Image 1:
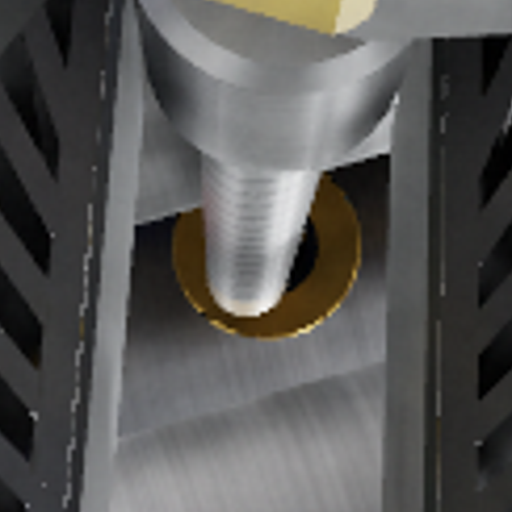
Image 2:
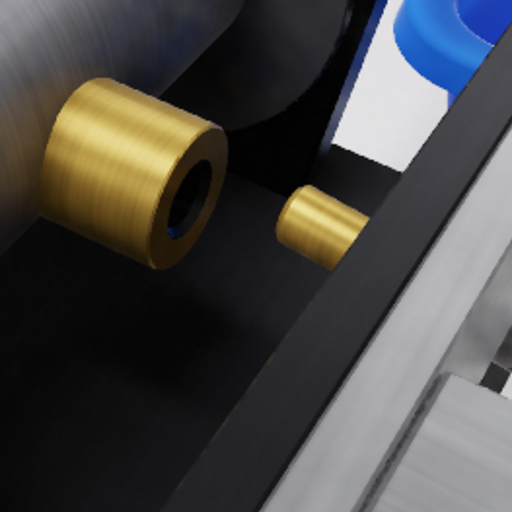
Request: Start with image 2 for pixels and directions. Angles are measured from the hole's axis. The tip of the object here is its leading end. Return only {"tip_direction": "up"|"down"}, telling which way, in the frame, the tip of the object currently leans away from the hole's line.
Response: {"tip_direction": "up"}
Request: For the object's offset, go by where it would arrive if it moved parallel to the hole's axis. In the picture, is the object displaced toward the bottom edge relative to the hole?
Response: No
